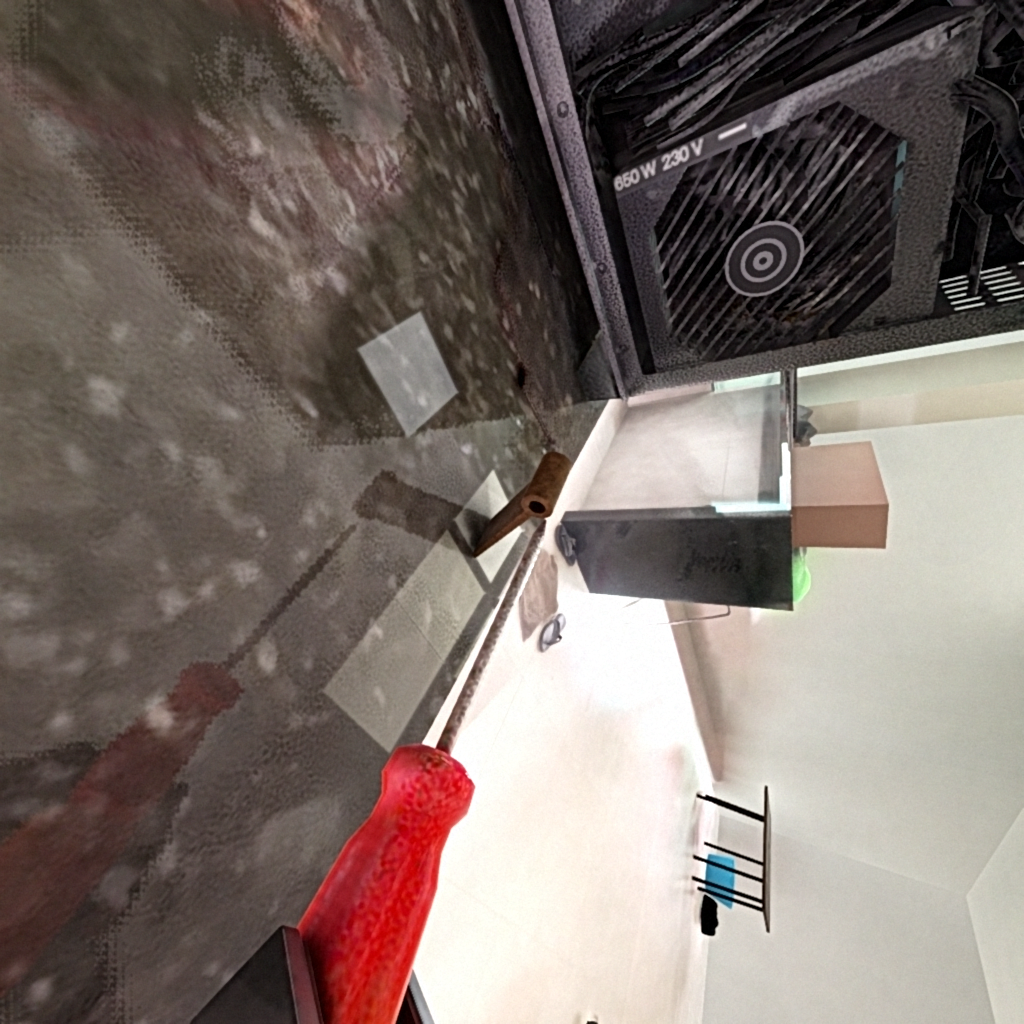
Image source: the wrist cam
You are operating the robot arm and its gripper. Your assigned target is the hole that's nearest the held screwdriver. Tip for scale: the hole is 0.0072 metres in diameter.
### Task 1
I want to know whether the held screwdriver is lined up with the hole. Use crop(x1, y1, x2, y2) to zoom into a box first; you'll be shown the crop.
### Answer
crop(480, 470, 590, 580)
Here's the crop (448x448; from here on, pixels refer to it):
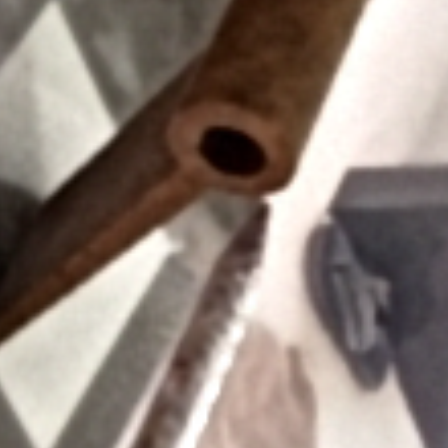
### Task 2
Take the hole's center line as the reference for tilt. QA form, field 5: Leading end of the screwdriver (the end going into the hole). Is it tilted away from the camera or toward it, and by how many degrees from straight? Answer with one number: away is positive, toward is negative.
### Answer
4°
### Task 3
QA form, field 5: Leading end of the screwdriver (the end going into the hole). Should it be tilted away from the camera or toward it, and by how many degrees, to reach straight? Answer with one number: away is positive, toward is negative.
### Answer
-4°
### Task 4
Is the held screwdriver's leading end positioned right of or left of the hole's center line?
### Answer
right
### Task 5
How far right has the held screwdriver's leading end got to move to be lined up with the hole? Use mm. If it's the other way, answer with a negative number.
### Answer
-5
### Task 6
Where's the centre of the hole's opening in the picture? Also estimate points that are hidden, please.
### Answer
(231, 152)
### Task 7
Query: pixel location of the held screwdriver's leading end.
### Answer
(267, 204)
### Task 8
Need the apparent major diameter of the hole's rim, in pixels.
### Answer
74 px
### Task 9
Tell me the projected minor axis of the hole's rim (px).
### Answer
45 px
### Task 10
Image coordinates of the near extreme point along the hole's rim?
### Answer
(240, 130)
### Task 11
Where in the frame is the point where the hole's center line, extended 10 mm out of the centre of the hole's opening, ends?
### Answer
(197, 227)
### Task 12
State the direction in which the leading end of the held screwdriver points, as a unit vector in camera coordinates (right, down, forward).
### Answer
[0.36, -0.68, 0.64]
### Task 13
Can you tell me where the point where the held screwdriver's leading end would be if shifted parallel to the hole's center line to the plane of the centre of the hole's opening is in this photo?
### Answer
(281, 171)
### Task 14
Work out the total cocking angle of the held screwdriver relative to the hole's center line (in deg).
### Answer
4 deg
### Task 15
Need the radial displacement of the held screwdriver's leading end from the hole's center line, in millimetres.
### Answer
5 mm
